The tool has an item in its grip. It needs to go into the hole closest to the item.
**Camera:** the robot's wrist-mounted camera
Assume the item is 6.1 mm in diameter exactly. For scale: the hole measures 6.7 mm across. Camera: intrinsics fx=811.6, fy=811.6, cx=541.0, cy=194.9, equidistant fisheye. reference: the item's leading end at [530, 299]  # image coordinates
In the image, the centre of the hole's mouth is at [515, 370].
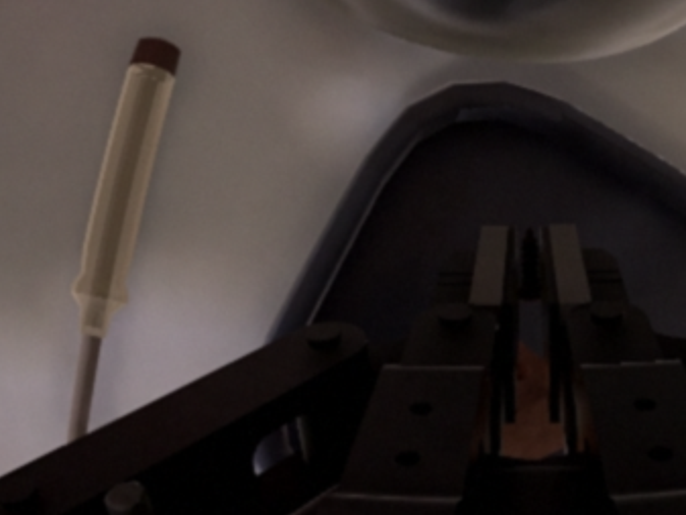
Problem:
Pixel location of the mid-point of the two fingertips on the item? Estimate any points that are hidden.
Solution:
[529, 286]

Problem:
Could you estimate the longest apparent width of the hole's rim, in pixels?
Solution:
33

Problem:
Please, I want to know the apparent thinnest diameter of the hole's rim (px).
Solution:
19

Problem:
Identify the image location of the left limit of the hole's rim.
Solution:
[498, 371]

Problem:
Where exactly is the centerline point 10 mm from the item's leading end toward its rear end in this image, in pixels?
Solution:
[529, 250]

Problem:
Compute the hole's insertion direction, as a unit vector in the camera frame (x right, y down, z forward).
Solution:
[-0.01, 0.91, 0.41]

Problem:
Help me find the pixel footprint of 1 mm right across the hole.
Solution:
4.9

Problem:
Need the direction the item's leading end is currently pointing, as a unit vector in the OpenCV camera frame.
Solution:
[0.01, 0.99, 0.15]

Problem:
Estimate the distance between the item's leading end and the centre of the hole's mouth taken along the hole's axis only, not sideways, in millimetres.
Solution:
15.7

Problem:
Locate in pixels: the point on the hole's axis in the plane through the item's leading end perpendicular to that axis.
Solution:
[514, 306]

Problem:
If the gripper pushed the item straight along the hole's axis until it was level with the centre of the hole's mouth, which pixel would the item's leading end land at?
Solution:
[530, 363]

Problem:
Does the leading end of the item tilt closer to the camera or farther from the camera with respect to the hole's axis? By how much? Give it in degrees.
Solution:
15° closer

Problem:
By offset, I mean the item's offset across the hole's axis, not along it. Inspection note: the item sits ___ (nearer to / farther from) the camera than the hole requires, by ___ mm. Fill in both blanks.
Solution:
Farther from, 2.7 mm

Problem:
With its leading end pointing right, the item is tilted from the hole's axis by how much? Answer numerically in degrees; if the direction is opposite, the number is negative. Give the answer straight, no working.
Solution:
+1
